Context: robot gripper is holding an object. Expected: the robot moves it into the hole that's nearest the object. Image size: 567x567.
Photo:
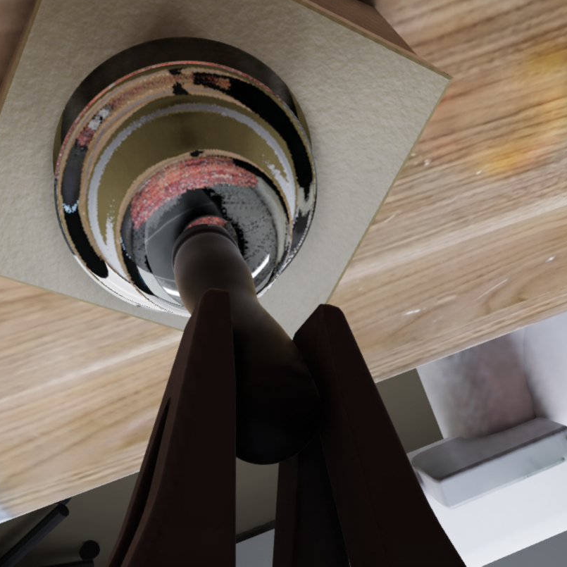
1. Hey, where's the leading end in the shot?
[191, 191]
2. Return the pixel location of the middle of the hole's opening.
[187, 166]
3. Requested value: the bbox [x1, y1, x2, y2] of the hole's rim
[53, 37, 312, 277]
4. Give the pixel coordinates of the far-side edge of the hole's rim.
[202, 276]
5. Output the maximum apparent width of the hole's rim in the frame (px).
259
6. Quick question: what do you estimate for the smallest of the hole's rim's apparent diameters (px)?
240
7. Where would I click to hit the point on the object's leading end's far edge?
[208, 309]
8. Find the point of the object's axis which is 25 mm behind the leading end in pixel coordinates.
[198, 214]
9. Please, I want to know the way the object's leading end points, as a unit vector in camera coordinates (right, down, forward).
[-0.23, -0.26, 0.94]
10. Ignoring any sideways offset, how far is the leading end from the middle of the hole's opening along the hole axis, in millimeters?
10.8 mm
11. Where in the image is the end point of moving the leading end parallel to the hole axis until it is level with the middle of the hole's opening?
[189, 178]
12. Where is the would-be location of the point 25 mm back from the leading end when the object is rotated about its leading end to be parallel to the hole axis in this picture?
[196, 227]
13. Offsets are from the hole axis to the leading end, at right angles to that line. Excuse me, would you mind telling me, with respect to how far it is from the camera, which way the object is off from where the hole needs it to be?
Too far from the camera
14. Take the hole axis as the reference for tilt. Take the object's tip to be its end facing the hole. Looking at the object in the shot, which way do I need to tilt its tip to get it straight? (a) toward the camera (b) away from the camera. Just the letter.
a
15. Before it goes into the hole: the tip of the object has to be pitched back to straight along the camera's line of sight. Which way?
Toward the lens
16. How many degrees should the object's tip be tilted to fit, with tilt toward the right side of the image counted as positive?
3°
